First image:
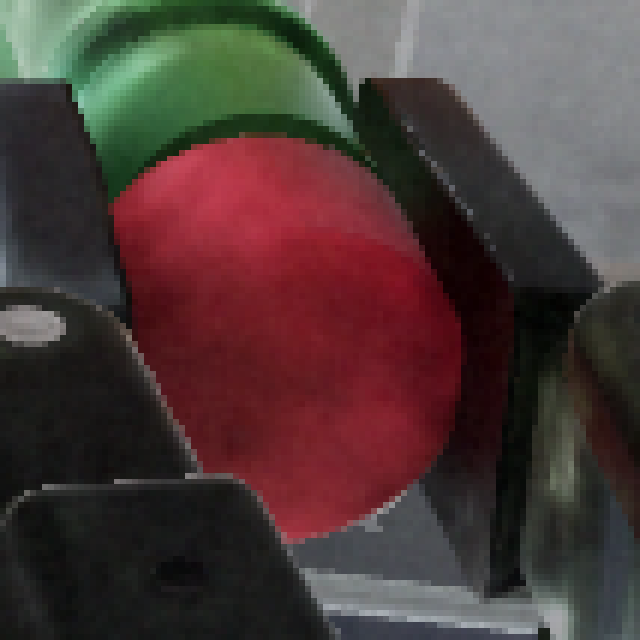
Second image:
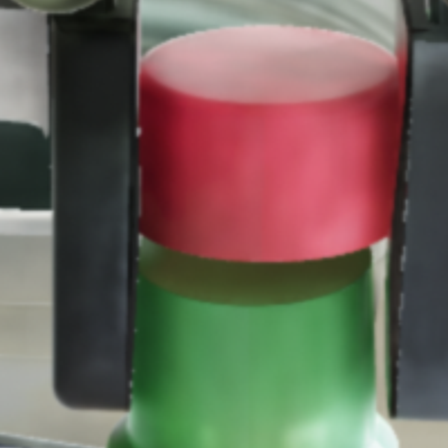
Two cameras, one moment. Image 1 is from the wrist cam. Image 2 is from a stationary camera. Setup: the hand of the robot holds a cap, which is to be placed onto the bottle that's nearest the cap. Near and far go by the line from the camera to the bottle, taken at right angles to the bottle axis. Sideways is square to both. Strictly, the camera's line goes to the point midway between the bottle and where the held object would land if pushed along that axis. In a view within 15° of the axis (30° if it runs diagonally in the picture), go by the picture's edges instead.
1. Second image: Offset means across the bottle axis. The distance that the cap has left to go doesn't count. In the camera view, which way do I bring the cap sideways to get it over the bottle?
To the left
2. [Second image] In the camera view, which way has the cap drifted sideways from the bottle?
To the right
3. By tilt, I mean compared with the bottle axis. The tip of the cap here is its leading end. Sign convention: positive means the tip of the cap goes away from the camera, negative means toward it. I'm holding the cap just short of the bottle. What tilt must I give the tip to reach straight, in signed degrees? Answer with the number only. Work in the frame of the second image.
4
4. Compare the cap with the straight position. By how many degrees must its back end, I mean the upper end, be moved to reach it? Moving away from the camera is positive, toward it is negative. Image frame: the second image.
-4°
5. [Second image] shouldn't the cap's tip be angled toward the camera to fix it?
no
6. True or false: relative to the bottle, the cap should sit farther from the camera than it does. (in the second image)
False
